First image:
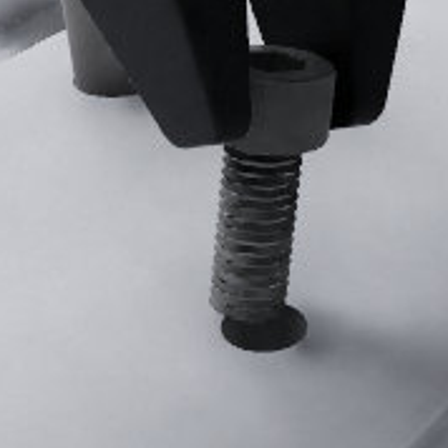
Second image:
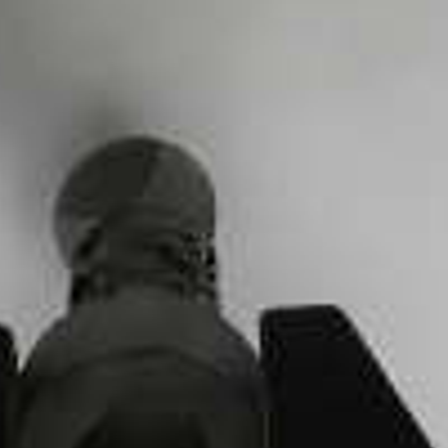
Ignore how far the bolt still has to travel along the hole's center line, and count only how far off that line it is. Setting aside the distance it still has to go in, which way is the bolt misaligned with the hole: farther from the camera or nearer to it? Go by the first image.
Farther
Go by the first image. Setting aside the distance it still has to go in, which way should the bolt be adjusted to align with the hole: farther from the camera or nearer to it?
Nearer
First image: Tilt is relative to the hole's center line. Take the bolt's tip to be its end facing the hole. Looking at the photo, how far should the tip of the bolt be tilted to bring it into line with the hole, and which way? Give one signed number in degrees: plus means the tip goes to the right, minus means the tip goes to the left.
11°
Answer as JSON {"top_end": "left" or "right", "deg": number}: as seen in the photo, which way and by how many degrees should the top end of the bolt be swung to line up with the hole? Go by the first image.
{"top_end": "left", "deg": 11}
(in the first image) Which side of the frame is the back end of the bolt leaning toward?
Right
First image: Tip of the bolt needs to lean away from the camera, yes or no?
Yes
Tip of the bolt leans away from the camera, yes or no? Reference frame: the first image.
No
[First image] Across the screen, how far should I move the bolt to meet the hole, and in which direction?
1.6 mm to the right
